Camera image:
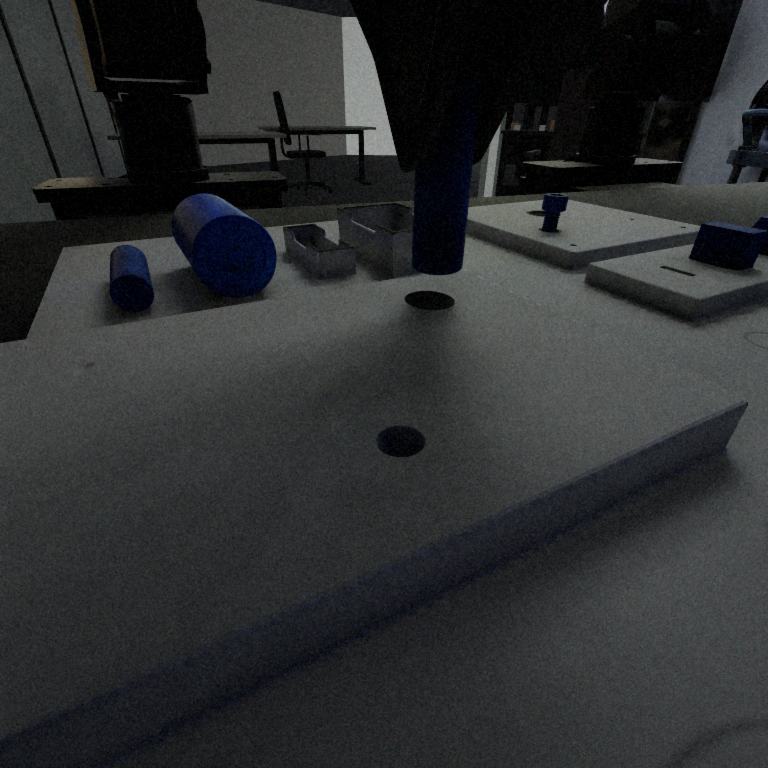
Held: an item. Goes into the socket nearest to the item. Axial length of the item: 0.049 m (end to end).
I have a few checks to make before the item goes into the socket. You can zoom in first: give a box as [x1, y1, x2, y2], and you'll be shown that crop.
[210, 50, 560, 400]
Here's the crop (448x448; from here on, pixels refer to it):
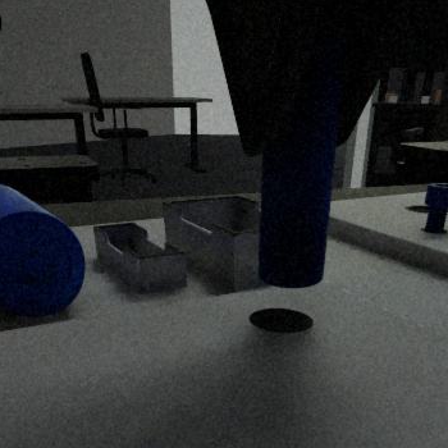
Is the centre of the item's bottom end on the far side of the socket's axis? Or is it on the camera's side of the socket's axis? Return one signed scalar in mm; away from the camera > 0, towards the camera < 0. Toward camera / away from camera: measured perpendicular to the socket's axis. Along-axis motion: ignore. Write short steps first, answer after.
Lower end at (290, 278), socket at (281, 319)
Gap along the axis ≈ 10.2 mm
Pushed straight in, it lands at (287, 318)
Its miss has a component of 1.7 px away from the camera
Scale that way ≈ 1.42 px/mm
Offset = 1.7 / 1.42 = 1.2 mm
=> +1.2
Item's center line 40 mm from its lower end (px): (303, 89)
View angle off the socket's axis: 69°
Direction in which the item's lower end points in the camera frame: [0.00, 0.84, 0.54]
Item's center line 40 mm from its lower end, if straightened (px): (303, 89)
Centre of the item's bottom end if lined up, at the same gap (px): (284, 279)
